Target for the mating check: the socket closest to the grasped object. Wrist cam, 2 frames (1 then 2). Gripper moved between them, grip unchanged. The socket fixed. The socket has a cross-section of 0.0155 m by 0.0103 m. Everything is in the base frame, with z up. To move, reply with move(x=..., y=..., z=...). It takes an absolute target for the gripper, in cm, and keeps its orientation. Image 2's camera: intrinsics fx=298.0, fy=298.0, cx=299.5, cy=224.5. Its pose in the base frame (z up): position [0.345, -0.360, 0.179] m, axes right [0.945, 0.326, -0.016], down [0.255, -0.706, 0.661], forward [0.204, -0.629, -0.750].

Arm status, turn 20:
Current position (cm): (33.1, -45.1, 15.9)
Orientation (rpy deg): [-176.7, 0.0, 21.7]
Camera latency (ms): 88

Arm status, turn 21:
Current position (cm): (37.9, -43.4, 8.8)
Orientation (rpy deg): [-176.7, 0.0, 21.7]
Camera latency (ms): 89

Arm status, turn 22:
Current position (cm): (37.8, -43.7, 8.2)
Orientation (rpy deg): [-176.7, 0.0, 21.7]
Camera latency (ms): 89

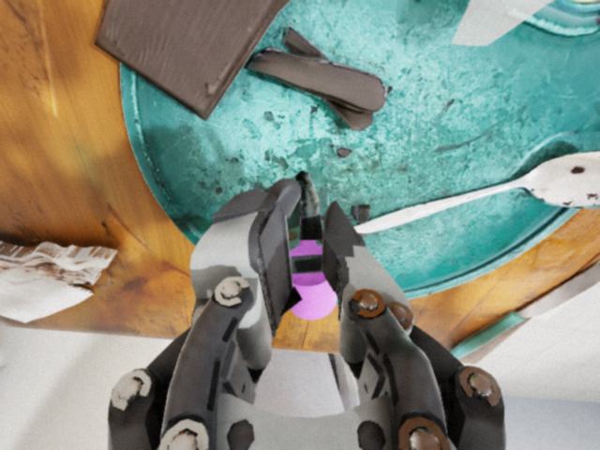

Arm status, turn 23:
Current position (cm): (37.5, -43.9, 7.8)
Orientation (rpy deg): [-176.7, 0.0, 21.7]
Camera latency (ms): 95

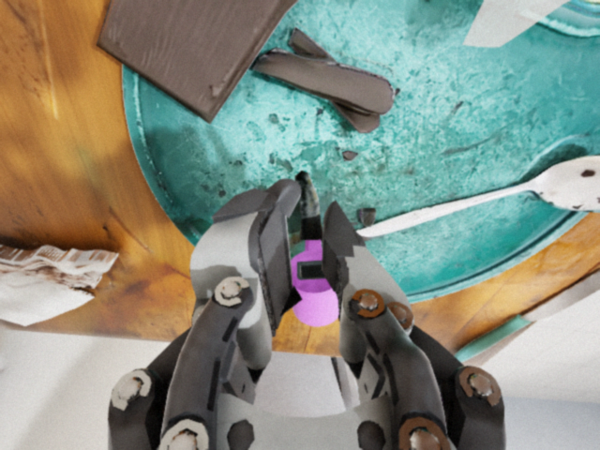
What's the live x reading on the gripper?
37.5 cm
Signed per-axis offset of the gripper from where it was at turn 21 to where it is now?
(-0.4, -0.5, -1.0)
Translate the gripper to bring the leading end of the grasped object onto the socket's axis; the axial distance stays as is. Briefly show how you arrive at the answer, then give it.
Now at (37.5, -43.9, 7.8)
Move by (0.0, 0.0, -0.4)
x: 37.5 + 0.0 = 37.5
y: -43.9 + 0.0 = -43.9
z: 7.8 - 0.4 = 7.4
Answer: move(x=37.5, y=-43.9, z=7.4)
